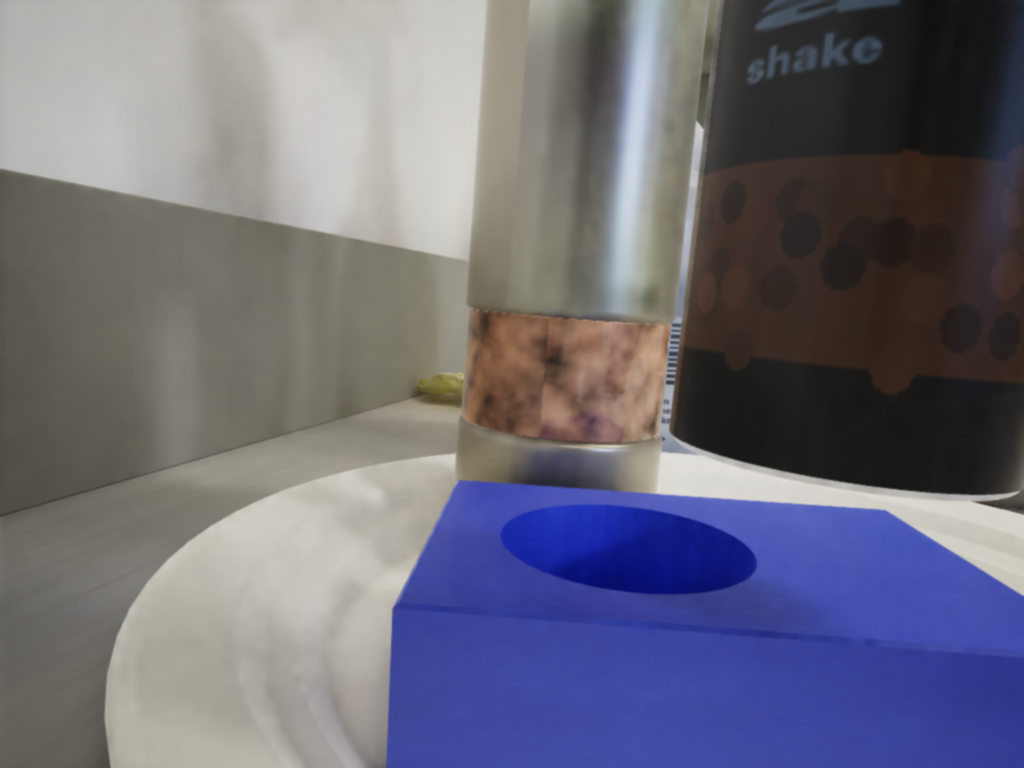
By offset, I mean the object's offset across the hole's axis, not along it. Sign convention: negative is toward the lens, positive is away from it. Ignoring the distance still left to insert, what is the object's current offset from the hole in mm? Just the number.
-22
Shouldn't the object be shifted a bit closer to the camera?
No
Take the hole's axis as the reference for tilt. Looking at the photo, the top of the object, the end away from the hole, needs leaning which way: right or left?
left
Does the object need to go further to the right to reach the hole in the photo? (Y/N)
N
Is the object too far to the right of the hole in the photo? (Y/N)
Y
